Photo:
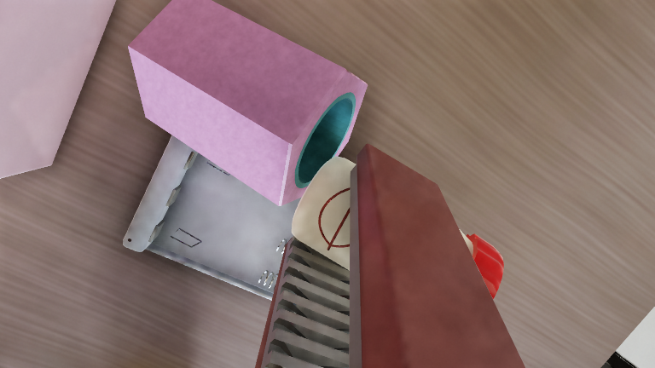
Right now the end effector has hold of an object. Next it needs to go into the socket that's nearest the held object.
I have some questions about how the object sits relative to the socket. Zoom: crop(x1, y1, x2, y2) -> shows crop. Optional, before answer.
crop(130, 20, 420, 310)
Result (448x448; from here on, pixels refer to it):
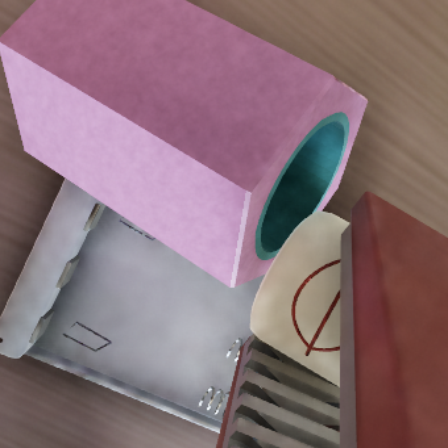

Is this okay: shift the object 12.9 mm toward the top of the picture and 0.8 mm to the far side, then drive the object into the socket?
No. Swing the object's tail end 2° toward the bottom of the picture and 5° to the near side, pivoting on its leading end. Then make that move, and push it straight in.
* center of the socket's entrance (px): [304, 189]
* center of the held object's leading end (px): [282, 267]
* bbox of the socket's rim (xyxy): [260, 121, 344, 252]
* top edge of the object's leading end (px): [315, 207]
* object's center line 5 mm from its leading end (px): [308, 283]
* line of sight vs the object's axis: 80°
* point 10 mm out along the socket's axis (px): [356, 219]
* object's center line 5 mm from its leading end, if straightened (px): [307, 284]
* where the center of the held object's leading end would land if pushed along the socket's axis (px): [262, 255]
